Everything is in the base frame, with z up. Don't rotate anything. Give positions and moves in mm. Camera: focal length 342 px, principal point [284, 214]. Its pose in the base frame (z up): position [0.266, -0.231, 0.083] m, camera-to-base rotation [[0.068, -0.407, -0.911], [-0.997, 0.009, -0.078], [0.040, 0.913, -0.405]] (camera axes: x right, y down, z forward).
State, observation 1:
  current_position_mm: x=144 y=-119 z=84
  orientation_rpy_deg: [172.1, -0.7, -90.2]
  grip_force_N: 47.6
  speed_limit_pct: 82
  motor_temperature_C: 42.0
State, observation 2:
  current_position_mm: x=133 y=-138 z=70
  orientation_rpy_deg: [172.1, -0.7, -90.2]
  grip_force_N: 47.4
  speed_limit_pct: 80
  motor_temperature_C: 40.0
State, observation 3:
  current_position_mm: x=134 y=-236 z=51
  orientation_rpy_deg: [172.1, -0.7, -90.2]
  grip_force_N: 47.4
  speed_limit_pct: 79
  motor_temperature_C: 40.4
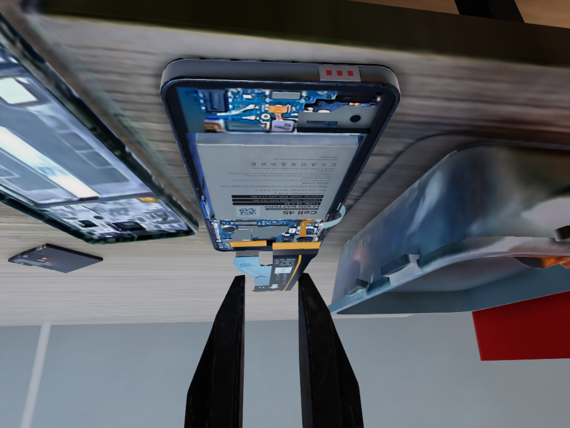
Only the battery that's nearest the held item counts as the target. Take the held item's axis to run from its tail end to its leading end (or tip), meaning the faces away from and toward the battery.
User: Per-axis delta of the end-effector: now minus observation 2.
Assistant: x=1 y=-98 z=-19

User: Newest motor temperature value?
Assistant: 40.4 C

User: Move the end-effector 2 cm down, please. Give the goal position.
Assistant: x=134 y=-236 z=31
